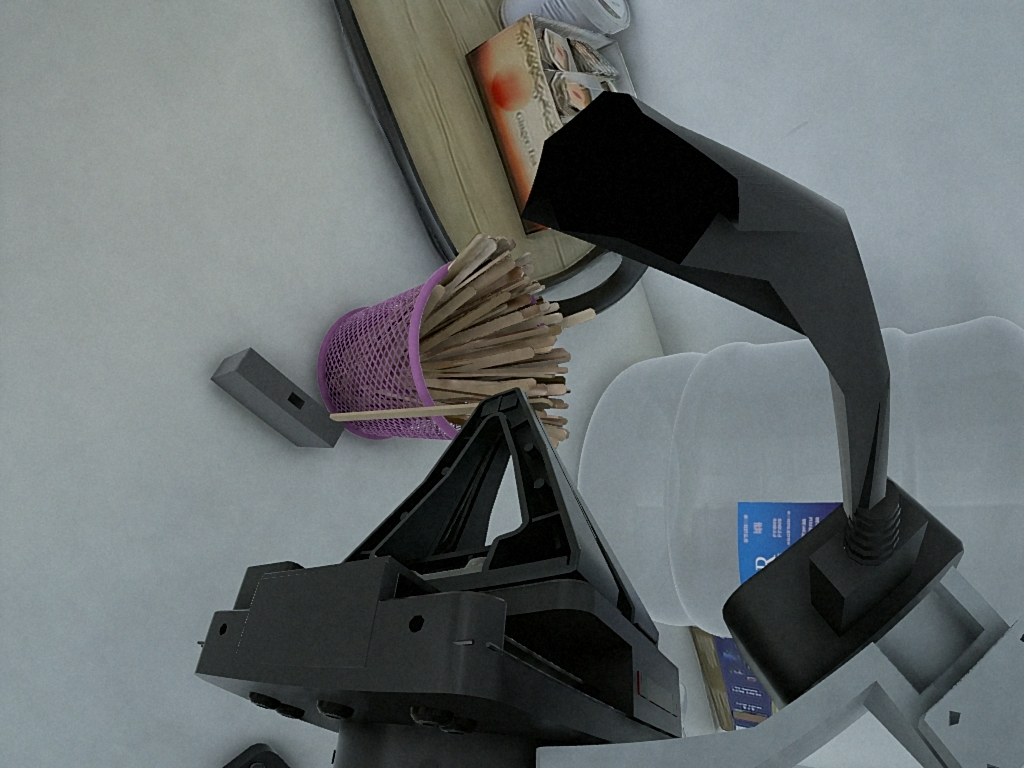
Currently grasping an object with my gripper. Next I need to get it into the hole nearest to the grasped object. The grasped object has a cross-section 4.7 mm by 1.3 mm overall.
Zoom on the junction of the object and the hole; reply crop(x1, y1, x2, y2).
crop(260, 320, 400, 460)
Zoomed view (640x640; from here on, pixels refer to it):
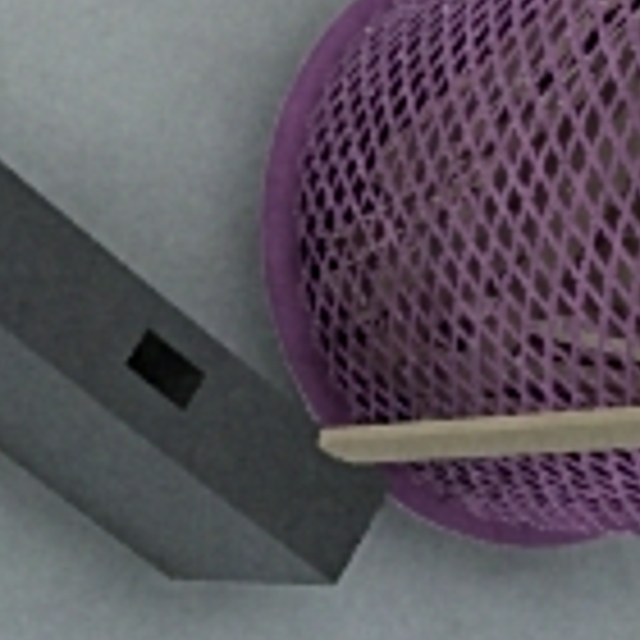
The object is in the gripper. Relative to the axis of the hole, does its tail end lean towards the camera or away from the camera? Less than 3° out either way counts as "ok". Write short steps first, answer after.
If it were straight, the object would be seen about 28° from end-on
It's seen about 35° from end-on
Its tail end leans 35 - 28 = 7° away from the camera, so its leading end points towards the camera
Final answer: away
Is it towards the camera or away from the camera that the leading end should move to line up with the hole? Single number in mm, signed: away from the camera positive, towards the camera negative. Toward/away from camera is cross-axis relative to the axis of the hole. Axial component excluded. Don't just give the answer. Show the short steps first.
Leading end at (330, 446), hole at (165, 369)
Gap along the axis ≈ 23.5 mm
Pushed straight in, it lands at (225, 453)
Its miss has a component of 51.0 px away from the camera
Scale that way ≈ 8.77 px/mm
Offset = 51.0 / 8.77 = 5.8 mm
Final answer: -5.8
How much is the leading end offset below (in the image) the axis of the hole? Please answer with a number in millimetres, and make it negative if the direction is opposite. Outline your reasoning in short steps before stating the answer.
Leading end at (330, 446), hole at (165, 369)
Gap along the axis ≈ 23.5 mm
Pushed straight in, it lands at (225, 453)
Its miss has a component of 89.3 px down in the image
Scale that way ≈ 9.91 px/mm
Offset = 89.3 / 9.91 = 9.0 mm
Final answer: 9.0
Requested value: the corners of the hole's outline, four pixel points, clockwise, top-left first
(148, 327), (206, 374), (183, 411), (124, 364)
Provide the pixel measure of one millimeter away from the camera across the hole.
8.9
